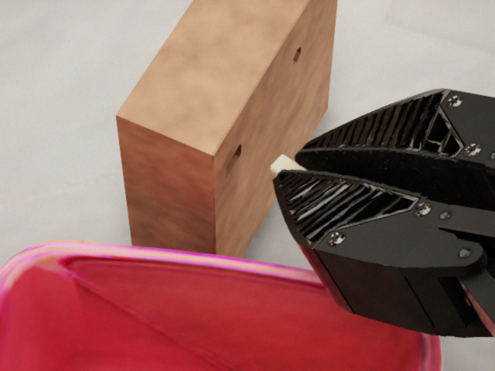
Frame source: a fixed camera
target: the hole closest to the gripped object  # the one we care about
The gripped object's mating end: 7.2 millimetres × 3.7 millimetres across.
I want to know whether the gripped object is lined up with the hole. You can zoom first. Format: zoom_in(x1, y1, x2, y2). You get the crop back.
zoom_in(200, 100, 300, 200)
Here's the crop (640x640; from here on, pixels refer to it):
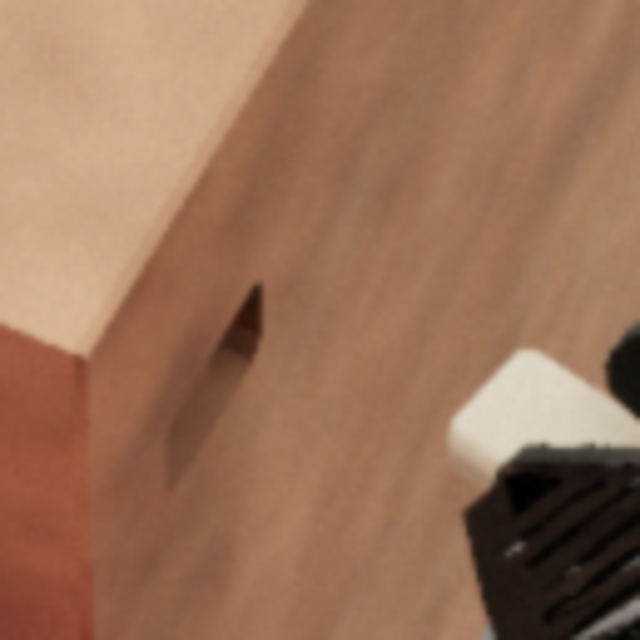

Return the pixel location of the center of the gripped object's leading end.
(482, 401)

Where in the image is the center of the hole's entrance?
(214, 389)

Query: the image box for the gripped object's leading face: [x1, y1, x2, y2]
[440, 341, 524, 459]

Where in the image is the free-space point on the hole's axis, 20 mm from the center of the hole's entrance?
(595, 547)

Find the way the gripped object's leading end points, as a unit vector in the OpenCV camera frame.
[-0.78, -0.52, 0.34]

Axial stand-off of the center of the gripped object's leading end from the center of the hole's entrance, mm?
10.6 mm

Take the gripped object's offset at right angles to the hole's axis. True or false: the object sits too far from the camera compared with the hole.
True

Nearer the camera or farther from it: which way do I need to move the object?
Nearer the camera.

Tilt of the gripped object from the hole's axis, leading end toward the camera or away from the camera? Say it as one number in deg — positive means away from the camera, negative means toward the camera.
7

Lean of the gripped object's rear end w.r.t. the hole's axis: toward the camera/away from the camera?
Toward

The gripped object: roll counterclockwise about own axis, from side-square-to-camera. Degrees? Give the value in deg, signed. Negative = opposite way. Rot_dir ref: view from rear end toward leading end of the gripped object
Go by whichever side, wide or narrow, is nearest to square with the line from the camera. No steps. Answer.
-27

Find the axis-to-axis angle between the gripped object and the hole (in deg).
12
